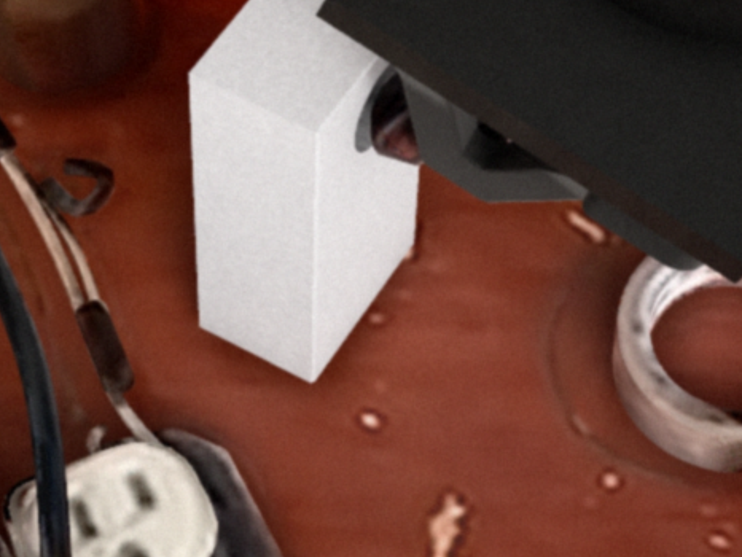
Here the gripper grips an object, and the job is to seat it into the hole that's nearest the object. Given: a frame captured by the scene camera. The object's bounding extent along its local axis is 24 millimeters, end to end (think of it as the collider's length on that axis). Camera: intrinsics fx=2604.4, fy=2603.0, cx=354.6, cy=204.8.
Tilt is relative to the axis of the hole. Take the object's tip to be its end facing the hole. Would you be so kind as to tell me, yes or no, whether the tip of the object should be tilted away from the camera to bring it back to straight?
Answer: No

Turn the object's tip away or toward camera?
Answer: toward

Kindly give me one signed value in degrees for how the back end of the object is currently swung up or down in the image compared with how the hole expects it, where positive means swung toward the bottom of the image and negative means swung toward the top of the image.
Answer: -7°

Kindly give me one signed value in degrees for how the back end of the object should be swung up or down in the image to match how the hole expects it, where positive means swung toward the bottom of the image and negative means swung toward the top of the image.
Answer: +7°

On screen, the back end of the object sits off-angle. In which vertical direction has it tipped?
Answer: Up

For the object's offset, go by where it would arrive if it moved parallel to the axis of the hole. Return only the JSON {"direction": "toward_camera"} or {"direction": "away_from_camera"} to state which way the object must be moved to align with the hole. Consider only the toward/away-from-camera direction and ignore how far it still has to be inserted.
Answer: {"direction": "away_from_camera"}
